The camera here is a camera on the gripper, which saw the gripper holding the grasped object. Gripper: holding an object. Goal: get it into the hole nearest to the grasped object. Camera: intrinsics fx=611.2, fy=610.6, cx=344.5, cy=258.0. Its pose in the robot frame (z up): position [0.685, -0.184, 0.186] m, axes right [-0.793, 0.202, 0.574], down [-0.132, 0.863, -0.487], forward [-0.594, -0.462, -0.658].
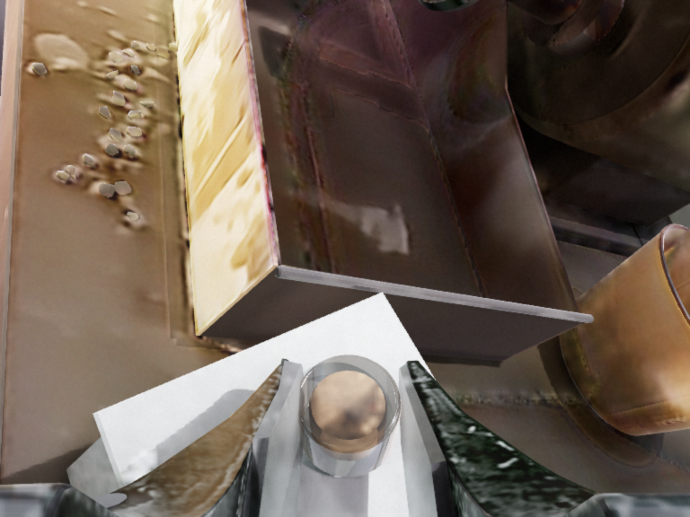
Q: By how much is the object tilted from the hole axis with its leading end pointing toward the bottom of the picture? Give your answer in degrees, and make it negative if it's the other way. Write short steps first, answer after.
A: Leading end at [347, 428]
10 mm back along its center line: [348, 412]
If it were straight, that would be at [355, 417]
The difference has a component of 5.8 px toward the top of the picture
At about 4.16 px/mm, that's 5.8 / 4.16 = 1.4 mm
Its rear end leans asin(1.4 / 10) = 8° that way, so its leading end points toward the bottom of the picture
So: 8
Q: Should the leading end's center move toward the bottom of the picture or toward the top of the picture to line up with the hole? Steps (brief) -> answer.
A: Leading end at [347, 428], hole at [338, 416]
Gap along the axis ≈ 3.7 mm
Pushed straight in, it lands at [344, 432]
Its miss has a component of 15.5 px toward the bottom of the picture
Scale that way ≈ 3.87 px/mm
Offset = 15.5 / 3.87 = 4.0 mm
So: Up
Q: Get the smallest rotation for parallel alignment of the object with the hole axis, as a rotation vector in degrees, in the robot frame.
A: [-9, -9, 4]
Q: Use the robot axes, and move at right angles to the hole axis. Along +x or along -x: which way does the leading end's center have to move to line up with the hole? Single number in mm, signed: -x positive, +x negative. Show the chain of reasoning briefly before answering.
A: Move right ≈ -1.7 mm, along [-0.89, 0.21, 0.40]
Move toward the bottom of the picture ≈ -4.0 mm, along [0.19, 0.98, -0.09]
x: -1.7 × -0.89 + -4.0 × 0.19 = 0.8 mm
So: -0.8
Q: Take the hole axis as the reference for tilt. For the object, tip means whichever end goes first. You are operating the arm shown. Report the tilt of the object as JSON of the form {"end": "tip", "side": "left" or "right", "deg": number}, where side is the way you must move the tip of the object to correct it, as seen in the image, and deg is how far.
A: {"end": "tip", "side": "left", "deg": 11}
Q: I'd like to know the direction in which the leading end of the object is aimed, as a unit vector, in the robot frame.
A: [-0.54, 0.17, -0.82]
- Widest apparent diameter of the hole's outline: 117 px
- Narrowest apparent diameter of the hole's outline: 111 px
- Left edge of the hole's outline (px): [280, 413]
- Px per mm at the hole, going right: 3.8
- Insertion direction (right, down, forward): [-0.19, 0.50, 0.85]
